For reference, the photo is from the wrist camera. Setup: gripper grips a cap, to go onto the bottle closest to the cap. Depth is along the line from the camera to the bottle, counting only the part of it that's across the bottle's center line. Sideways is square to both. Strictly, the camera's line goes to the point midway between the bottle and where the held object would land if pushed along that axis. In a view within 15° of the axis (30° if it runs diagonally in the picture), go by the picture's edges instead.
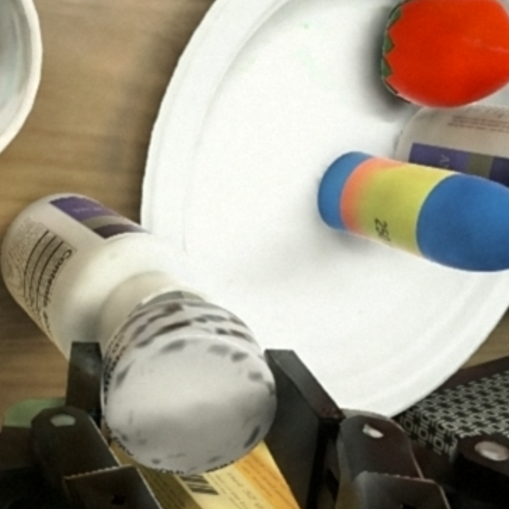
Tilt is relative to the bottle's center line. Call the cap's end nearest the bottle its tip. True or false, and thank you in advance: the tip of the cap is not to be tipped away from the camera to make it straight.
True
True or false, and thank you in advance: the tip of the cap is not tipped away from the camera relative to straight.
False
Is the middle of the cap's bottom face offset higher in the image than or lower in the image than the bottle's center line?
Lower
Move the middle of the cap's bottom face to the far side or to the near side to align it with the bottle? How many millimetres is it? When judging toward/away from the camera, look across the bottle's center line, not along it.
Far side, 2.1 mm
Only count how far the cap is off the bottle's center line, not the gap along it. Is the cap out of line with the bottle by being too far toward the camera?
Yes
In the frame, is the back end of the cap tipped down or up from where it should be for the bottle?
down
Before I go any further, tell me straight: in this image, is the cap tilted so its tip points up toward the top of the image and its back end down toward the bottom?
Yes
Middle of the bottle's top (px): [170, 342]
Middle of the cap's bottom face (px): [180, 365]
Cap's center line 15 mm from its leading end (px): [188, 403]
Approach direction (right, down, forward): [-0.39, -0.28, 0.88]
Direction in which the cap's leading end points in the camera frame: [0.00, -0.40, 0.92]
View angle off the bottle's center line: 38 deg
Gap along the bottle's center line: 11.3 mm
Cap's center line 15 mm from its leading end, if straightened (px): [214, 394]
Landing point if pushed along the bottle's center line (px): [158, 347]
